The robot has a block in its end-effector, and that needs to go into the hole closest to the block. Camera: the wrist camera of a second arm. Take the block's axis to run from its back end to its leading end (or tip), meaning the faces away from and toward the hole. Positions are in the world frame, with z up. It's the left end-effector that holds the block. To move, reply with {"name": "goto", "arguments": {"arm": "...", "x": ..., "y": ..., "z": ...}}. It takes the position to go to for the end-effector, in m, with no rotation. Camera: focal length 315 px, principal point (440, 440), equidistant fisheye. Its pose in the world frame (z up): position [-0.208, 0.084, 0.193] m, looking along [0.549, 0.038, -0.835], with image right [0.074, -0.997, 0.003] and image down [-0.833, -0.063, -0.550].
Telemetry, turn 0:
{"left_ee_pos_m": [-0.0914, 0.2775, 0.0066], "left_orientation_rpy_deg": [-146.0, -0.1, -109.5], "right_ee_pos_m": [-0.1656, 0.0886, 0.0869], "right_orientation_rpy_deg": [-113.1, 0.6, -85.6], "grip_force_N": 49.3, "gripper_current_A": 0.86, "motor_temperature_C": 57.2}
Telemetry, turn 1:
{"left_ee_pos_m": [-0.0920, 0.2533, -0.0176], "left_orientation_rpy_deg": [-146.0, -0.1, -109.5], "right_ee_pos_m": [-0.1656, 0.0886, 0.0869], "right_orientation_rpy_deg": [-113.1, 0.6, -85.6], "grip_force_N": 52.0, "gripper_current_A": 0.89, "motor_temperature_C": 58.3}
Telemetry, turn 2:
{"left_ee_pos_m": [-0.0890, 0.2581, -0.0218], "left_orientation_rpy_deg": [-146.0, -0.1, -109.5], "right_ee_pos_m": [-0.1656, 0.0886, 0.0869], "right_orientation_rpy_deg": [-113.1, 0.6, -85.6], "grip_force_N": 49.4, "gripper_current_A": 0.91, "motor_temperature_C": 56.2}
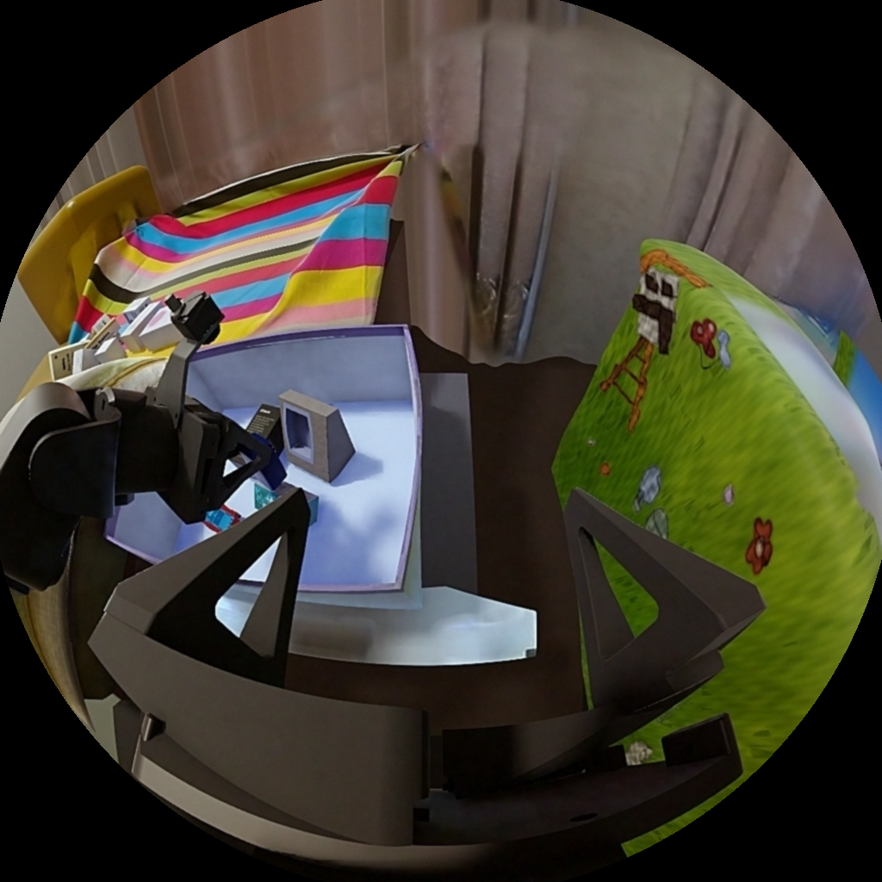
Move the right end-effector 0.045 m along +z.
{"name": "goto", "arguments": {"arm": "right", "x": -0.1656, "y": 0.0886, "z": 0.1319}}

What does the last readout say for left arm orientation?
[-146.0, -0.1, -109.5]
